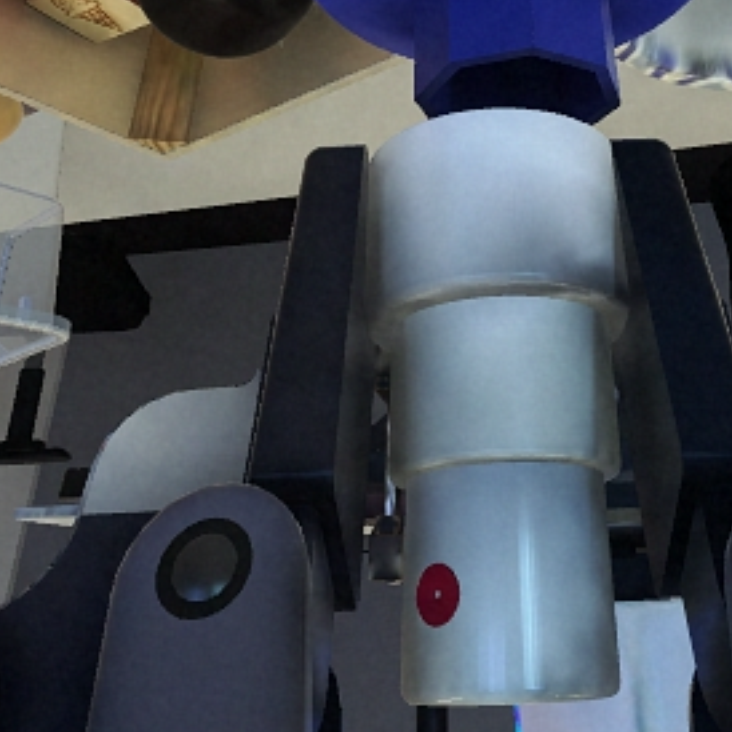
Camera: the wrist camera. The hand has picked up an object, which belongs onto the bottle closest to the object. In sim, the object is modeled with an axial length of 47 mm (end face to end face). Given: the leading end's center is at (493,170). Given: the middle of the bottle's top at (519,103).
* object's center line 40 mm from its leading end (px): (514,597)
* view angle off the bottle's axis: 61.1 degrees
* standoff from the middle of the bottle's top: 4.9 mm
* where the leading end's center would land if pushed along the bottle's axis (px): (492,130)
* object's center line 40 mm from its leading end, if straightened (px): (508,598)
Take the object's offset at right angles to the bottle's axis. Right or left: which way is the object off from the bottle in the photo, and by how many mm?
Left, 3.1 mm
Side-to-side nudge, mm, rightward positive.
3.1 mm
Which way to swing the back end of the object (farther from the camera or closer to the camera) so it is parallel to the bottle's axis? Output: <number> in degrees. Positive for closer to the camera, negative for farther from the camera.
-2.1
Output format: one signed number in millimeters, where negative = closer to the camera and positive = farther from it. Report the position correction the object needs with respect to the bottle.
-6.0
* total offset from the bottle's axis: 6.8 mm
